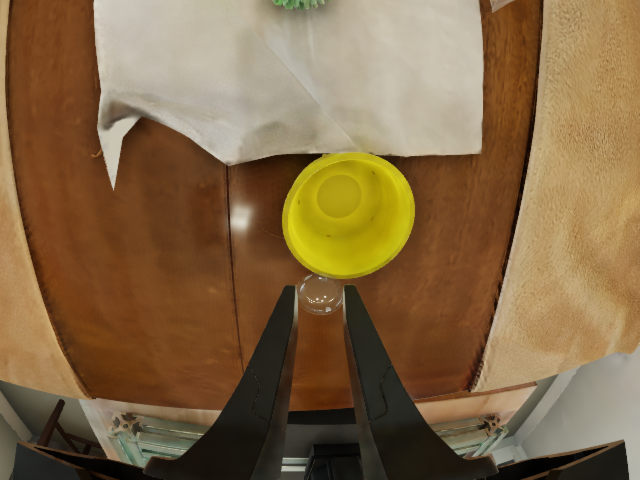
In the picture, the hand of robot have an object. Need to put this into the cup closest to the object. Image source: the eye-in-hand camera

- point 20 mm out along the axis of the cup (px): (361, 241)
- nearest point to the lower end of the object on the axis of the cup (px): (363, 245)
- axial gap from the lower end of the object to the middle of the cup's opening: 23.9 mm
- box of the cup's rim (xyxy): [288, 159, 410, 274]

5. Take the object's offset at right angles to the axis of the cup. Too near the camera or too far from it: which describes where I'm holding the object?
Too far from it.

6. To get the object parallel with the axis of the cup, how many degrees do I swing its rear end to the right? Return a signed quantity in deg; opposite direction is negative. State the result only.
3
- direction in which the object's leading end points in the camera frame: [-0.05, -0.43, 0.90]
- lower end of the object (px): (320, 290)
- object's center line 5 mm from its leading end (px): (320, 297)
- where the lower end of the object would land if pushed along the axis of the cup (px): (314, 260)
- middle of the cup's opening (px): (351, 221)
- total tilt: 3°
